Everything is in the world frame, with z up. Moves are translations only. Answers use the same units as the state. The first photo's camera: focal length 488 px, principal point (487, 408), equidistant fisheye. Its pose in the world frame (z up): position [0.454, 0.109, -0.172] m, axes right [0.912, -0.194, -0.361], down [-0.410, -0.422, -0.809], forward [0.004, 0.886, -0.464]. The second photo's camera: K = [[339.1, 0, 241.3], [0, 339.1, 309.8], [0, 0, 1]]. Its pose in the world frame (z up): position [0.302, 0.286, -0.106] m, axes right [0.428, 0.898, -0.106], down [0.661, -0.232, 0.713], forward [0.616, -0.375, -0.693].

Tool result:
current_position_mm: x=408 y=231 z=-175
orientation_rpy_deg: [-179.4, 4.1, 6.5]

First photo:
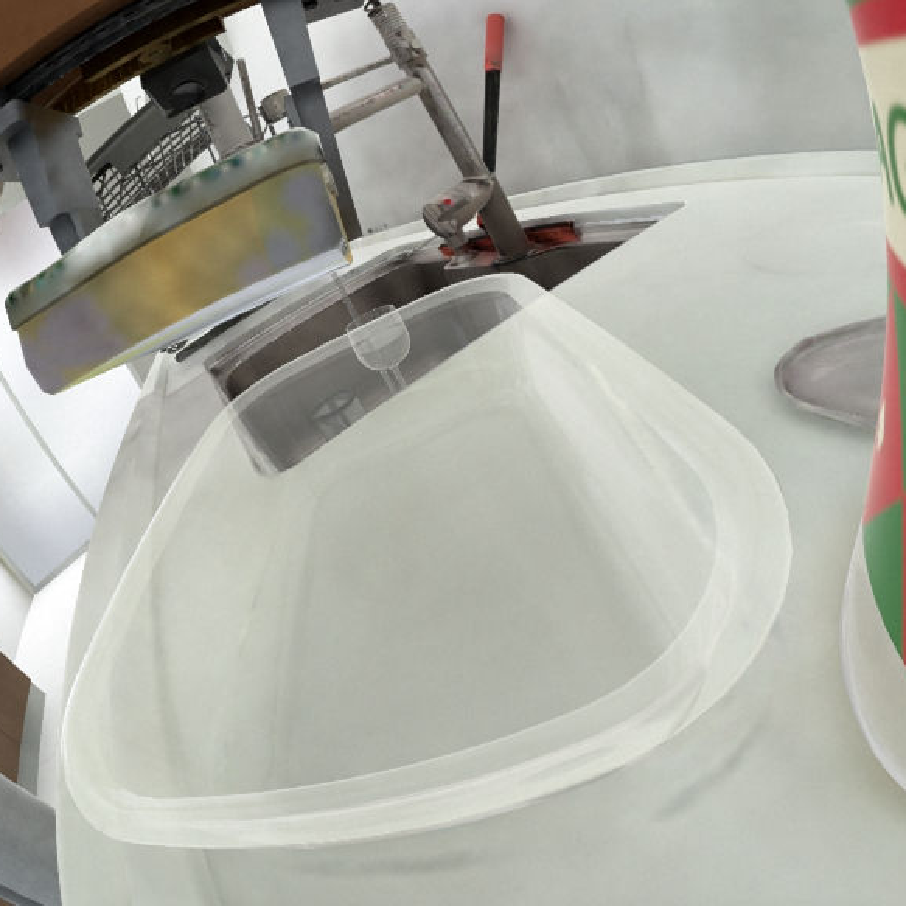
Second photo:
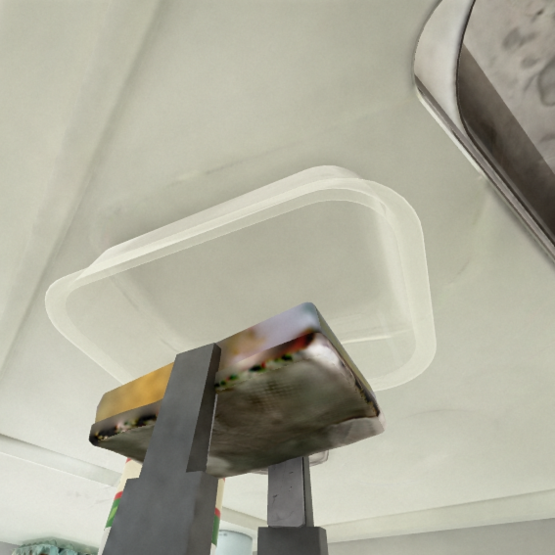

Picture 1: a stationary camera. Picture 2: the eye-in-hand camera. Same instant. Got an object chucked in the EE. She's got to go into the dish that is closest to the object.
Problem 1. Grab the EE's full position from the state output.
x=408 y=231 z=-175
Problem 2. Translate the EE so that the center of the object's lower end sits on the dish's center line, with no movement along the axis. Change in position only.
x=11 y=-12 z=0
